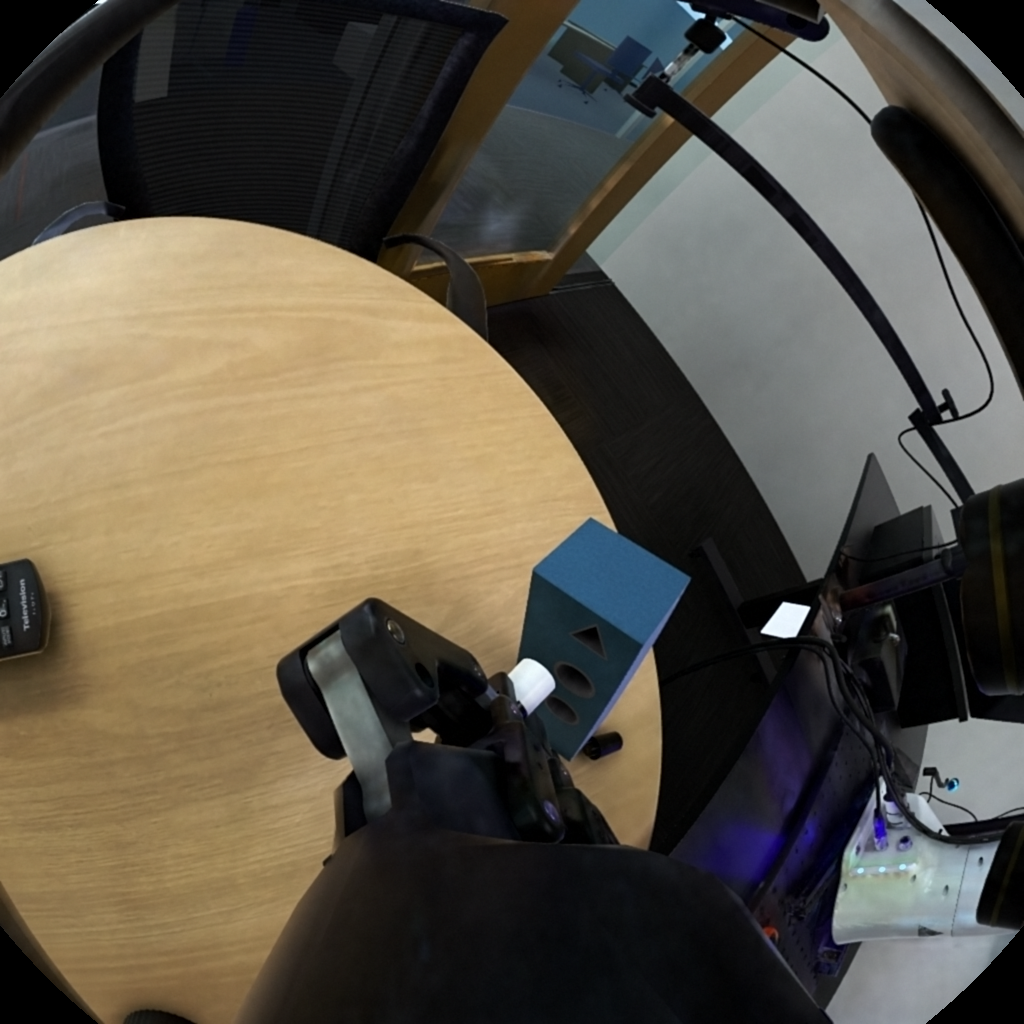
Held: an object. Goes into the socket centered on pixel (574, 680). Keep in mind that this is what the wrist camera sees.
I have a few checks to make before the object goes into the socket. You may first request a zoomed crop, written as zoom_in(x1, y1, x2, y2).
zoom_in(490, 560, 640, 710)
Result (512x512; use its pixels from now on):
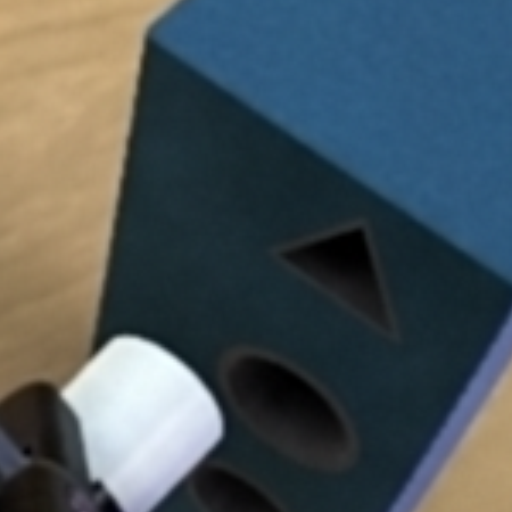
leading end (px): (166, 388)
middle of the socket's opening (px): (286, 410)
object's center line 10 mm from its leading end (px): (114, 442)
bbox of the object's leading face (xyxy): [111, 335, 224, 441]
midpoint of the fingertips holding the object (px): (45, 510)
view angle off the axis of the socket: 62.9°
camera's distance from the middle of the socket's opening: 20.9 cm
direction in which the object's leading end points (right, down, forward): [0.66, -0.49, 0.58]
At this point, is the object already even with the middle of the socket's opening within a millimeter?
no
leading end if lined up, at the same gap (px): (228, 475)
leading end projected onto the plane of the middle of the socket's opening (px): (227, 324)
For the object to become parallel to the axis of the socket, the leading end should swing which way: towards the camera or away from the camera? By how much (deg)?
1.0° away
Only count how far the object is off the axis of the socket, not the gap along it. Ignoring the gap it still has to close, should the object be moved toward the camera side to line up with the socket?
No
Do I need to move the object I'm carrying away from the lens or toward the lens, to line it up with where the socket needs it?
I need to move it away from the lens.
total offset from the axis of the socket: 15.2 mm
